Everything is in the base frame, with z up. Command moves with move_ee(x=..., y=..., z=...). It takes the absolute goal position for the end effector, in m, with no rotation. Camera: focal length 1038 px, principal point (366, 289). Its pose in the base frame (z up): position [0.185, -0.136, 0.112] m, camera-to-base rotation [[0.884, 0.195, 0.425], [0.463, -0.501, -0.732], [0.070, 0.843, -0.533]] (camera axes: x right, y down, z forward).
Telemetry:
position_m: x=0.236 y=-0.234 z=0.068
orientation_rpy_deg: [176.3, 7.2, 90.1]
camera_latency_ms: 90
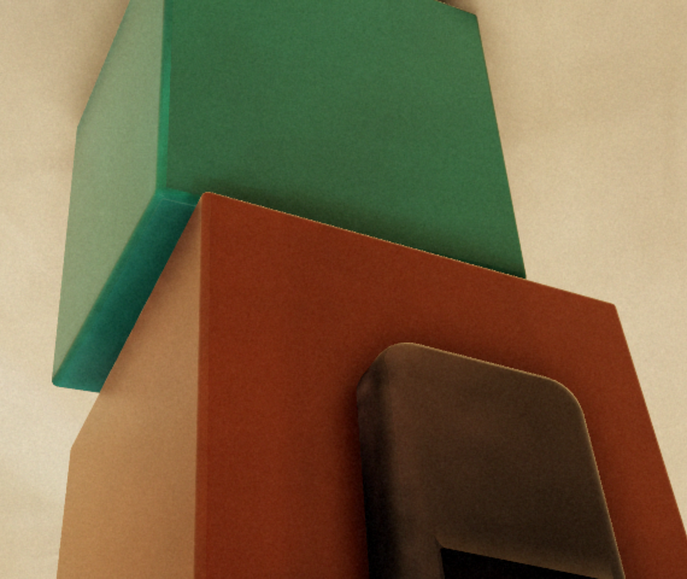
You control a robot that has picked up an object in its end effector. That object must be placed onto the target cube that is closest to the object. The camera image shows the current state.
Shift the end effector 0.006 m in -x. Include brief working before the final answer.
Now at x=0.236 y=-0.234 z=0.068
Move by x=-0.006 y=0.000 z=0.000
x: 0.236 - 0.006 = 0.230
y: -0.234 + 0.000 = -0.234
z: 0.068 + 0.000 = 0.068
So: move_ee(x=0.230, y=-0.234, z=0.068)

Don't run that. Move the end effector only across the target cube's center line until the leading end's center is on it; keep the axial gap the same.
move_ee(x=0.230, y=-0.235, z=0.068)
